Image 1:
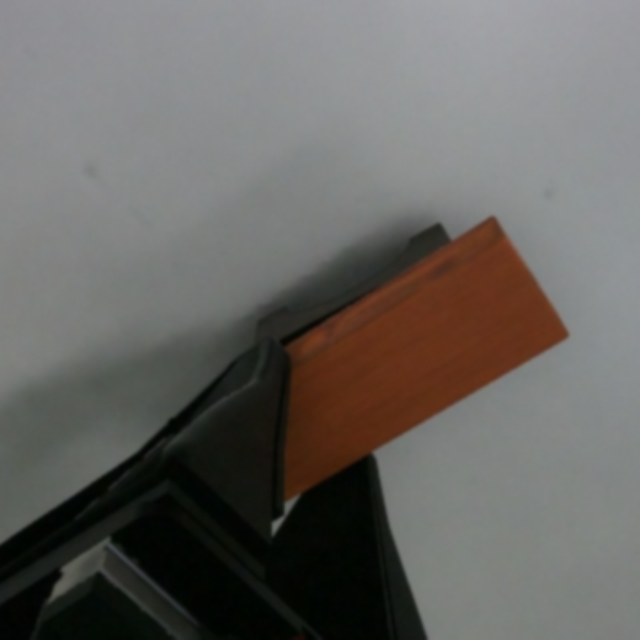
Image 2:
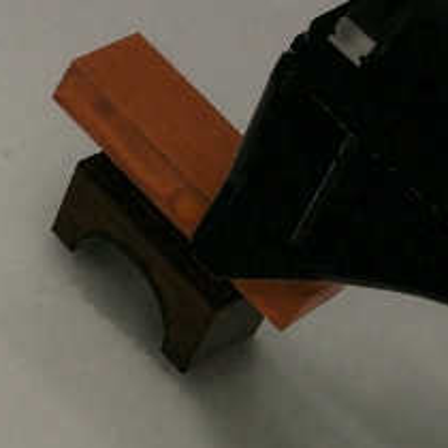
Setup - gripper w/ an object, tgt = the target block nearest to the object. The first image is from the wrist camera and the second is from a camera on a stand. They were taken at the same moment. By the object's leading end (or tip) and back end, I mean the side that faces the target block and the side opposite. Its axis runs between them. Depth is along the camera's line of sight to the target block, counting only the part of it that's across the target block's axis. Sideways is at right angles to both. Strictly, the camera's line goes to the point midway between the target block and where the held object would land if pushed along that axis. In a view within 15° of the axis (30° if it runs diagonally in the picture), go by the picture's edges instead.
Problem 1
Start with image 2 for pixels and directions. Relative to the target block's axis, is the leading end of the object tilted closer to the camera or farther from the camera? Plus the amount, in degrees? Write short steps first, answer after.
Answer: Leading end at [194, 195]
10 mm back along its center line: [211, 170]
If it were straight, that would be at [206, 170]
The difference has a component of 2.2 px farther from the camera
At about 2.6 px/mm, that's 2.2 / 2.6 = 0.8 mm
Its back end leans asin(0.8 / 10) = 5° that way, so its leading end points closer to the camera
So: closer, 5 deg
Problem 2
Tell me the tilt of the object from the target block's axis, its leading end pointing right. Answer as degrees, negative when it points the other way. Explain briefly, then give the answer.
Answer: Leading end at [194, 195]
10 mm back along its center line: [211, 170]
If it were straight, that would be at [206, 170]
The difference has a component of 5.1 px right
At about 3.84 px/mm, that's 5.1 / 3.84 = 1.3 mm
Its back end leans asin(1.3 / 10) = 7° that way, so its leading end points left
So: -7
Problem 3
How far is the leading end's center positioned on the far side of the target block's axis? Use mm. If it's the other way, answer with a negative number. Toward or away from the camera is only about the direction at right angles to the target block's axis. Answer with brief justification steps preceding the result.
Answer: Image 2: leading end at [194, 195], target block at [184, 215]
Image 1: leading end at [365, 359], target block at [377, 350]
Let g be the gap along the axis, d the offset away from image 2's camera, and s the offset to the right in image 2
s ≈ 0.2 mm
In image 2 it looks 5.9 mm out along the axis: 0.72 g + 0.69 d = 5.9
In image 1 it looks -3.3 mm across the axis (right is positive): 0.74 d - 0.67 s = -3.3
Solving: g = 12.3 mm, d = -4.3 mm
So: -4.3
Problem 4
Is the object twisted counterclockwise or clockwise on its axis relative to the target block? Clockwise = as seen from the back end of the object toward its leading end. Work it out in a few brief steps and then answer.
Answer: Across its leading end, its midline runs from [83, 82] to [310, 313]
Matched to the target block, that would run from [94, 78] to [299, 319]
So it's rolled about 6° counterclockwise
So: counterclockwise
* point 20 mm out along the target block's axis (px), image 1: [383, 380]
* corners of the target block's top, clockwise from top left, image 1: [246, 356], [455, 244], [508, 343], [305, 448]
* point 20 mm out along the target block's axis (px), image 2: [208, 165]
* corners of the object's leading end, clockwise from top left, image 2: [49, 97], [116, 68], [339, 293], [279, 333]
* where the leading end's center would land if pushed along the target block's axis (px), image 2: [180, 225]
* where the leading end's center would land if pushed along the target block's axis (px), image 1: [363, 342]
